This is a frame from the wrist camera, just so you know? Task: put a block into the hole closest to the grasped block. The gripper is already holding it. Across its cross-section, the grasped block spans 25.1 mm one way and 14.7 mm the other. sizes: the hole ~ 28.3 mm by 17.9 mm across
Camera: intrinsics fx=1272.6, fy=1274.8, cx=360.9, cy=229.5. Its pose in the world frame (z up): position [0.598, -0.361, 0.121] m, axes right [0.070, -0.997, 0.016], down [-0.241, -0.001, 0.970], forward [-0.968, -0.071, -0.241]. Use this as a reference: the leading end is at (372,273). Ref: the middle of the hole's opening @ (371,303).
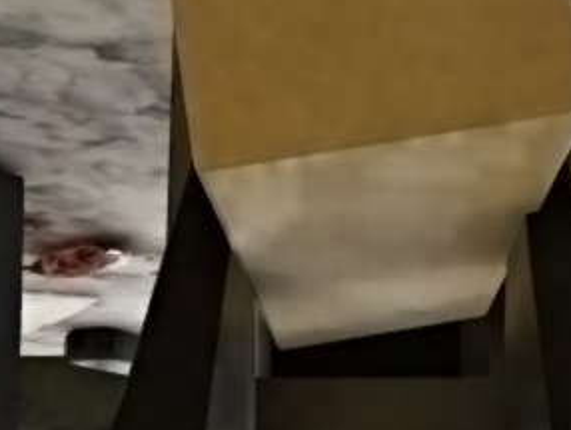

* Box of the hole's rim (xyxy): [252, 231, 490, 377]
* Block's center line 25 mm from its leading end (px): (373,222)
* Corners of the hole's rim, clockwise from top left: (254,231), (485,231), (490,377), (252,377)
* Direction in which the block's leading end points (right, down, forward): [0.01, 0.24, 0.97]
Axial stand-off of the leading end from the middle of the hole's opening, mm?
Hard to tell from nearly end-on: about 0 to 5 mm. A look from the side would help.
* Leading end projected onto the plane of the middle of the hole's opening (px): (372,278)
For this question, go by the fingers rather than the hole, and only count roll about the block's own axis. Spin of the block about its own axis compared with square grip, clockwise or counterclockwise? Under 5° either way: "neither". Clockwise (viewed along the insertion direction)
Counterclockwise
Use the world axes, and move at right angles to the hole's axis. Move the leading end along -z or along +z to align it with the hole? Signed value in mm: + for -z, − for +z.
-3.1
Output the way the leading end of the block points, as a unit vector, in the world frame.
[-1.00, -0.08, 0.00]
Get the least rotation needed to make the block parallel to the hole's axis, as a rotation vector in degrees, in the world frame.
[0, 0, -1]
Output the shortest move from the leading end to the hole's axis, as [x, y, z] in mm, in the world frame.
[0.0, 0.2, 3.1]
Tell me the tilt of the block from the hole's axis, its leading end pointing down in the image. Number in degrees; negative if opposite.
0
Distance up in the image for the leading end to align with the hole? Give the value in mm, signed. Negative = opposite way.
-3.1
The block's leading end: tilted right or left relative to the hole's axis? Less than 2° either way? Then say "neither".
neither
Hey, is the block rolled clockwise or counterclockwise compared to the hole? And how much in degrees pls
9° counterclockwise
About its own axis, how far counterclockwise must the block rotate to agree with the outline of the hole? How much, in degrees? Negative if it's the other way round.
-9
